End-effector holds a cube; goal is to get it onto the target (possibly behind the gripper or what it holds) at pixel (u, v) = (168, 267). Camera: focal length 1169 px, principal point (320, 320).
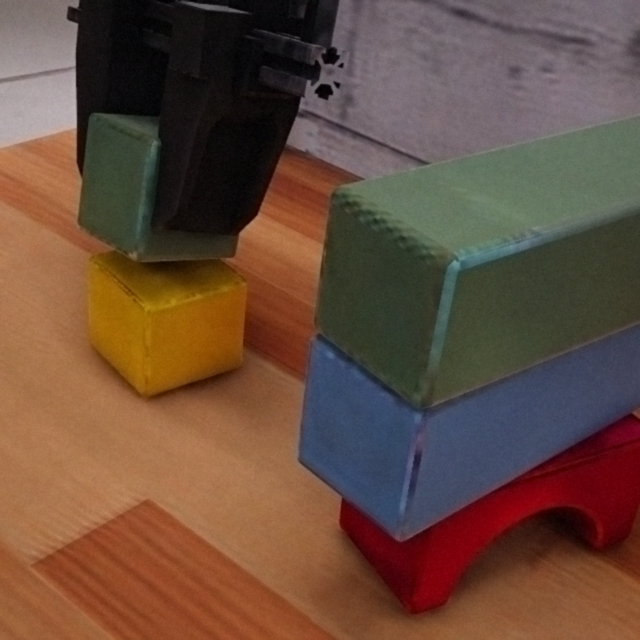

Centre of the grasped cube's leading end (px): (156, 244)
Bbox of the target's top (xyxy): [86, 230, 250, 309]
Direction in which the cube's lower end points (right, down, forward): [-0.18, 0.94, 0.29]
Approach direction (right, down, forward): [-0.10, 0.85, 0.52]
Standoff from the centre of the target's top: 0.0063 m
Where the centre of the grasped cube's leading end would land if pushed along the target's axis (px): (155, 266)

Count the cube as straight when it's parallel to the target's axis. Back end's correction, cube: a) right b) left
b

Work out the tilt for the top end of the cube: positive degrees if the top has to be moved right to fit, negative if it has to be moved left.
-6°

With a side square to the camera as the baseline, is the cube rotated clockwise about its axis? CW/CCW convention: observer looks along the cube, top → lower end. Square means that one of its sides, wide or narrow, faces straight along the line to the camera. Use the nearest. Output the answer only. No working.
No

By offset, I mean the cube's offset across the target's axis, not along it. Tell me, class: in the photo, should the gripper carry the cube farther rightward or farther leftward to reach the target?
It should carry it farther rightward.

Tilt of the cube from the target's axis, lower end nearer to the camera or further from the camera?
Nearer

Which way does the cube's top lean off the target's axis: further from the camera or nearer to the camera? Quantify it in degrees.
Further, 13 degrees
